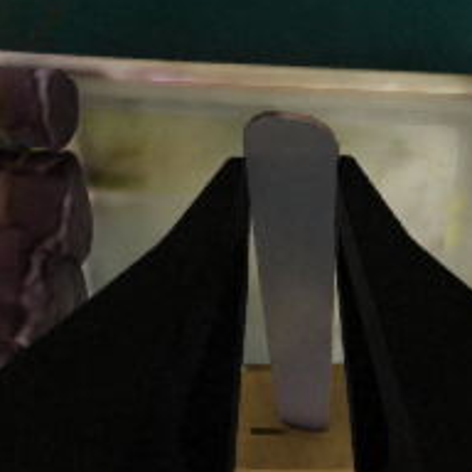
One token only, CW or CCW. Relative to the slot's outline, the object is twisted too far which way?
CW
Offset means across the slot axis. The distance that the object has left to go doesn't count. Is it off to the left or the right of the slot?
right
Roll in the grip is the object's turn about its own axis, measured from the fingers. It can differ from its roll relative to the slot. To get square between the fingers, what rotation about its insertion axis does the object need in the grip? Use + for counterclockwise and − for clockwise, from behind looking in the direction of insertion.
13°
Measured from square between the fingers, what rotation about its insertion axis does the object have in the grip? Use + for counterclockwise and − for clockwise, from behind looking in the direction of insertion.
-13°
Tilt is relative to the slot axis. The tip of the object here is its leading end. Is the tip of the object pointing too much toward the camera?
No
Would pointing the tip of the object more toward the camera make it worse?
No
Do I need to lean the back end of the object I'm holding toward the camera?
No.
